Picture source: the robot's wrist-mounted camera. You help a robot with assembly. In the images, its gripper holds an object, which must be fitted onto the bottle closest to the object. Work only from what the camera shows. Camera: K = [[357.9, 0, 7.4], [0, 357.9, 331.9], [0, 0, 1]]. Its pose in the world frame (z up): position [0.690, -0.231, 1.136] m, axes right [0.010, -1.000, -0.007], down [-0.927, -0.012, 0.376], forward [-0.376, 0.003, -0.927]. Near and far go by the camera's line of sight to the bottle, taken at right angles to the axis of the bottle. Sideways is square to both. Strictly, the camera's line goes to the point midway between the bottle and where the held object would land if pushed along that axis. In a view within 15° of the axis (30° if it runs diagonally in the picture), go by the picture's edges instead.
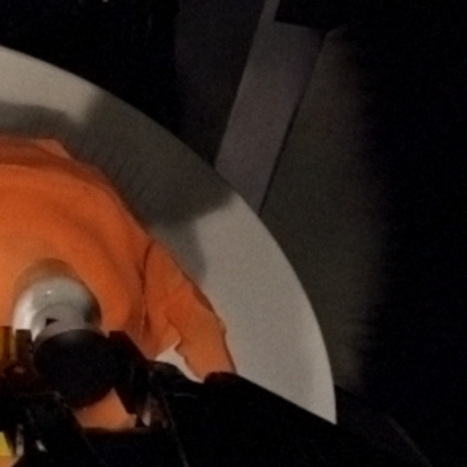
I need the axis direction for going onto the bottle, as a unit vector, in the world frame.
[0.00, 0.00, -1.00]

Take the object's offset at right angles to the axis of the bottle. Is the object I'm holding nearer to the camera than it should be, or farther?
It's nearer than it should be.

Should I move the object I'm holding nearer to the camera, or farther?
I should move it farther.

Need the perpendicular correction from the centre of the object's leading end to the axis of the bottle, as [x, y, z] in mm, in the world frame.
[-4.1, -1.3, 0.0]

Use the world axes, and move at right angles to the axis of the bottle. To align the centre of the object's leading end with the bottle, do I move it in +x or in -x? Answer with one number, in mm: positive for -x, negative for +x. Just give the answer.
4.1
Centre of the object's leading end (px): (68, 354)
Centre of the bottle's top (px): (61, 337)
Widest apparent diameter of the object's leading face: 77 px
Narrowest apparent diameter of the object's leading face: 68 px
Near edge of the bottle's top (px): (53, 311)
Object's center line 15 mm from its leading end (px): (74, 369)
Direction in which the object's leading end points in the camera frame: [-0.01, -0.38, 0.93]
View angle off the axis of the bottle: 24°
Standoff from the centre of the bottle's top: 30.5 mm
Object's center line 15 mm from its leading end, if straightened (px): (73, 369)
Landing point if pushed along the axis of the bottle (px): (60, 330)
